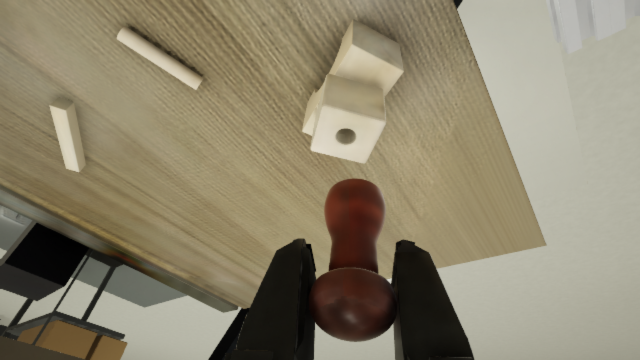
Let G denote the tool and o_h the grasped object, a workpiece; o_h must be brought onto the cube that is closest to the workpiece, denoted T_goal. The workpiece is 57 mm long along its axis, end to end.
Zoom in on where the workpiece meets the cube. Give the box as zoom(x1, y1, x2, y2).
zoom(200, 20, 540, 360)
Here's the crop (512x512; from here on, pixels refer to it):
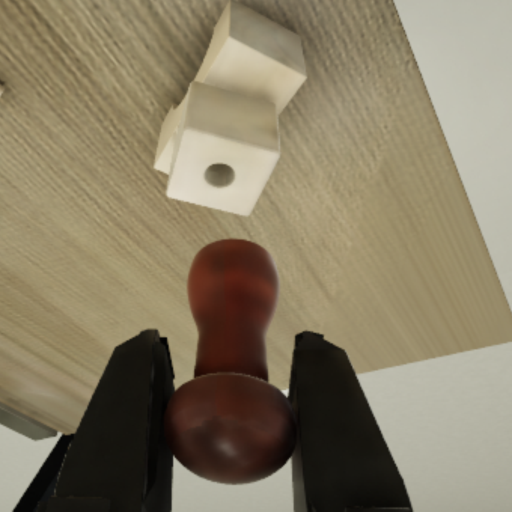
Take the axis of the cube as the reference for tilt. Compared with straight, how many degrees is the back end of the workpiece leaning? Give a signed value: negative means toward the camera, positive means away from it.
-6°
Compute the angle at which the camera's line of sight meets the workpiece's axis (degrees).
44
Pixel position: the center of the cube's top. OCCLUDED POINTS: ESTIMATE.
[219, 177]
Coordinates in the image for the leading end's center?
[233, 269]
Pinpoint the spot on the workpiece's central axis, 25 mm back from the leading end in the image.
[231, 341]
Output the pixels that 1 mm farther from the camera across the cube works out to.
2.4
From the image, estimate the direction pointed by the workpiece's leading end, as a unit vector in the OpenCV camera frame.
[0.10, -0.66, 0.75]
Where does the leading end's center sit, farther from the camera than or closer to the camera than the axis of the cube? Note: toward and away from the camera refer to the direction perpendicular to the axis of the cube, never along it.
Farther
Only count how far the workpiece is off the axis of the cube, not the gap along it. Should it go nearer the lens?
Yes
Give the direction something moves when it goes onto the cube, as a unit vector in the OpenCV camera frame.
[0.09, -0.74, 0.67]
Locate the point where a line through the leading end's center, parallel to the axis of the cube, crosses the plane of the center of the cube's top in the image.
[234, 190]
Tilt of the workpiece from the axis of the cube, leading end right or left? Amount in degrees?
0°
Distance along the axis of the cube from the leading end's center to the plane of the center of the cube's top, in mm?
33.1 mm
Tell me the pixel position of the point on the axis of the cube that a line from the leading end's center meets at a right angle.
[215, 256]
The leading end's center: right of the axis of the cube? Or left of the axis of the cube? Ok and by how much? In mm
5.1 mm right
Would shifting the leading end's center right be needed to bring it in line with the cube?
No
